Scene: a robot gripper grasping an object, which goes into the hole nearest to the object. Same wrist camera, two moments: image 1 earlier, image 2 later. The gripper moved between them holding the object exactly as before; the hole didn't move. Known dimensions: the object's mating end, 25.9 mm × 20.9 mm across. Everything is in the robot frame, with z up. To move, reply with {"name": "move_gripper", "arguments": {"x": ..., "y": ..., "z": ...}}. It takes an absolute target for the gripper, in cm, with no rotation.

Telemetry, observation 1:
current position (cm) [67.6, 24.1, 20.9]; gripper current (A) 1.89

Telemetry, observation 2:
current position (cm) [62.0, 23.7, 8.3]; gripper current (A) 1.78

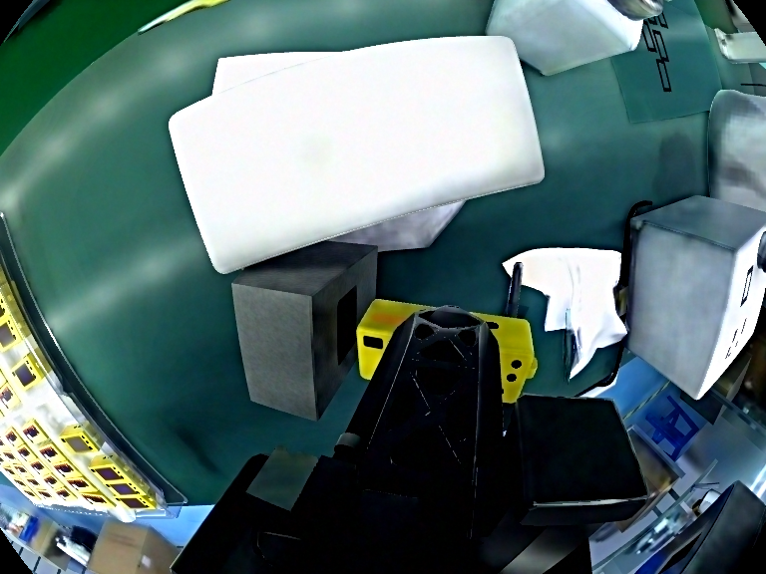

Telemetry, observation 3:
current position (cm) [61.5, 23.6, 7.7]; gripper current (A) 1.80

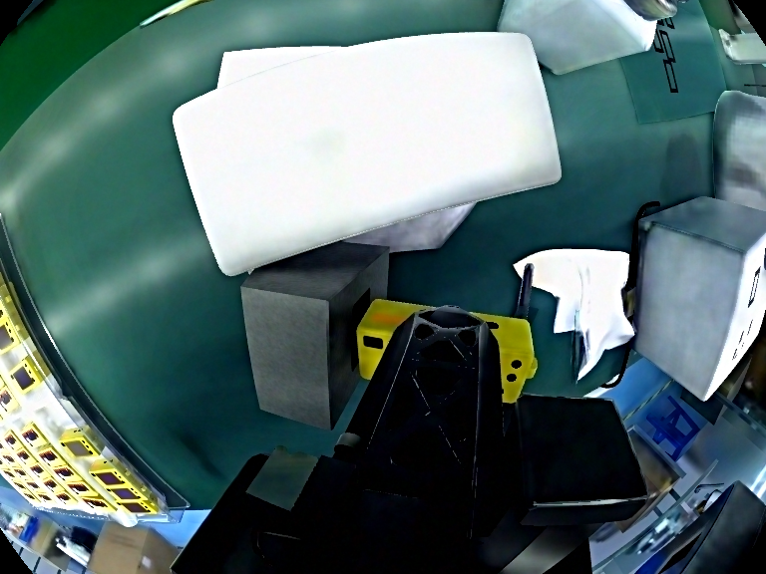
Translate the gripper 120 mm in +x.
{"name": "move_gripper", "arguments": {"x": 73.5, "y": 23.6, "z": 7.7}}
